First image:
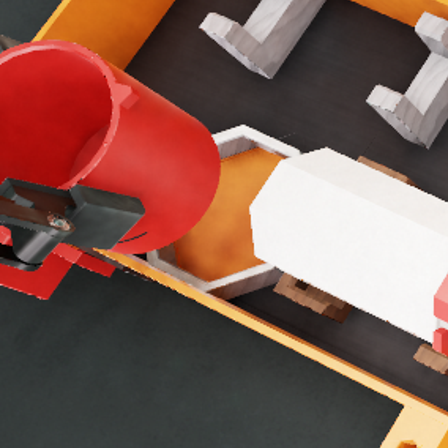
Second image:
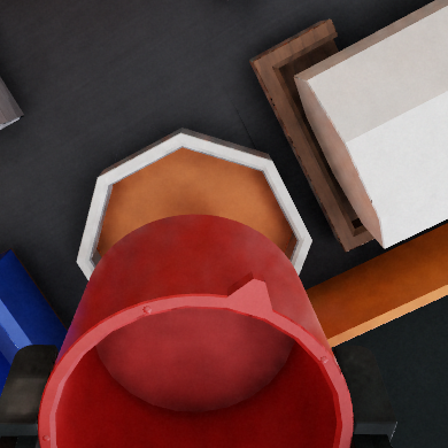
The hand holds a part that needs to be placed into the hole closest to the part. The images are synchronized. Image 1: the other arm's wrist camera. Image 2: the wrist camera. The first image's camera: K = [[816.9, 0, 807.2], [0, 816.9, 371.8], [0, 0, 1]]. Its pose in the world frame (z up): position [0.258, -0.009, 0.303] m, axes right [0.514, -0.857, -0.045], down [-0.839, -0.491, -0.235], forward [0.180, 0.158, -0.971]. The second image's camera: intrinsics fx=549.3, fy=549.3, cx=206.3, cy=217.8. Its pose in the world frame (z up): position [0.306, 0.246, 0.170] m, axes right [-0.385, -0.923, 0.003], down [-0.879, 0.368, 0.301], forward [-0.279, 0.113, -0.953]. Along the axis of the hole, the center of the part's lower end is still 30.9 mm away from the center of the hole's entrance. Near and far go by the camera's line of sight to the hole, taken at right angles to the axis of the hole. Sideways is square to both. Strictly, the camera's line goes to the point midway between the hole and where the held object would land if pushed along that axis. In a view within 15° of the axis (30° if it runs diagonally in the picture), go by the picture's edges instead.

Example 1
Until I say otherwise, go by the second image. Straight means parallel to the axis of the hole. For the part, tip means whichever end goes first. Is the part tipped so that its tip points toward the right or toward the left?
Its tip points toward the left.

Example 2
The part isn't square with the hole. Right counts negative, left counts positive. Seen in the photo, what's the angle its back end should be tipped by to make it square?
2°

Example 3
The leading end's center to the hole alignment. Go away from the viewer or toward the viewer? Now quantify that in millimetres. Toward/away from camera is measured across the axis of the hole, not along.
6 mm toward

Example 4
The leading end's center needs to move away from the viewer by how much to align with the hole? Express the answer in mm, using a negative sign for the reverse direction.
-6
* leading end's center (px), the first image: (145, 180)
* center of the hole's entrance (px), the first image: (223, 206)
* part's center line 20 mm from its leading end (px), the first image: (94, 154)
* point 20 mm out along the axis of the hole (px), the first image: (183, 182)
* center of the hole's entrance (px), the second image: (193, 251)
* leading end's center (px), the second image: (194, 319)
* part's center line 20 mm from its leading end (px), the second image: (195, 365)
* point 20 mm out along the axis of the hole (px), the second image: (192, 279)
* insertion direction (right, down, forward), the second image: [0.00, -0.30, 0.95]
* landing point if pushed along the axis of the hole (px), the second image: (196, 271)
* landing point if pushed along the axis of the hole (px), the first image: (210, 216)
